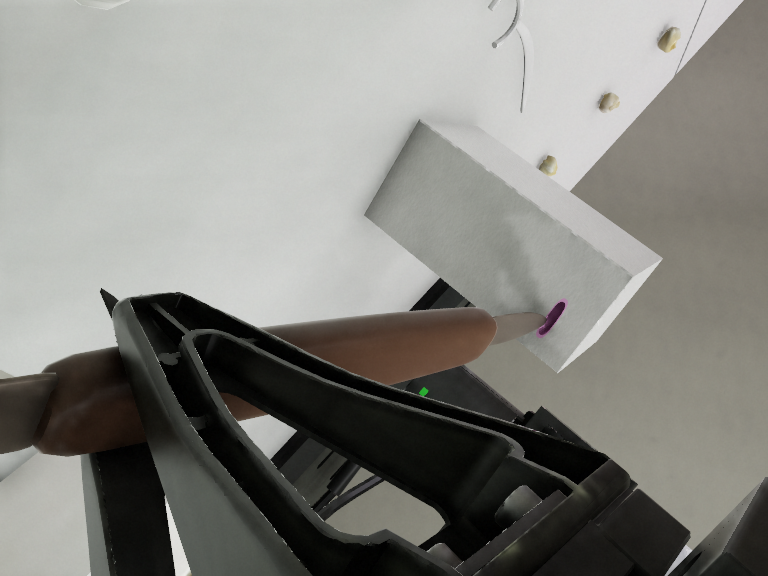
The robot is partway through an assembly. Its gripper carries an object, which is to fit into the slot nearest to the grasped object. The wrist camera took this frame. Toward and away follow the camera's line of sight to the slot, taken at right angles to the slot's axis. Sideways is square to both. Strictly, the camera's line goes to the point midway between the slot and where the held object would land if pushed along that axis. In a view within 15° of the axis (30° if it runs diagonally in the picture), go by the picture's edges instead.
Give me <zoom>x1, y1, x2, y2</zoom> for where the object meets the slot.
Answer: <zoom>470, 270, 600, 400</zoom>
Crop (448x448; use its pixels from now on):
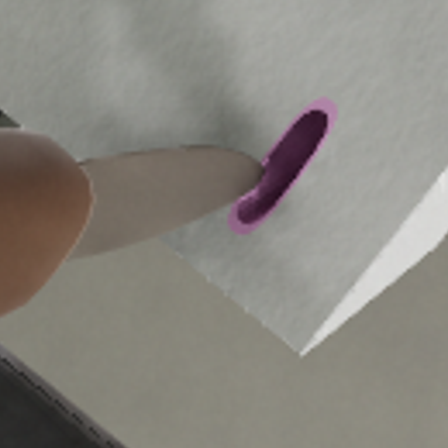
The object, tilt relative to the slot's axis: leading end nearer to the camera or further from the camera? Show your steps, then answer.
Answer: Leading end at (257, 179)
30 mm back along its center line: (106, 205)
If it were straight, that would be at (150, 242)
The difference has a component of 19.8 px further from the camera
At about 10.86 px/mm, that's 19.8 / 10.86 = 1.8 mm
Its tail end leans asin(1.8 / 30) = 3° that way, so its leading end points nearer to the camera
So: Nearer
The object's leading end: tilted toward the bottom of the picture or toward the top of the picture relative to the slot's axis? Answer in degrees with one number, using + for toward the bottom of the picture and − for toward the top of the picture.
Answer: +9
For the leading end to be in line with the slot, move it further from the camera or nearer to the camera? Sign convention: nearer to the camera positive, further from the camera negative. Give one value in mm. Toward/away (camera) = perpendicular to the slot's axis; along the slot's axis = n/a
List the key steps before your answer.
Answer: Leading end at (257, 179), slot at (282, 167)
Gap along the axis ≈ 0.1 mm
Pushed straight in, it lands at (257, 179)
Its miss has a component of 26.8 px further from the camera
Scale that way ≈ 10.07 px/mm
Offset = 26.8 / 10.07 = 2.7 mm
So: +2.7
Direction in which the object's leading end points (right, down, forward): [0.60, -0.04, 0.80]
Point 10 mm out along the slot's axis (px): (249, 186)
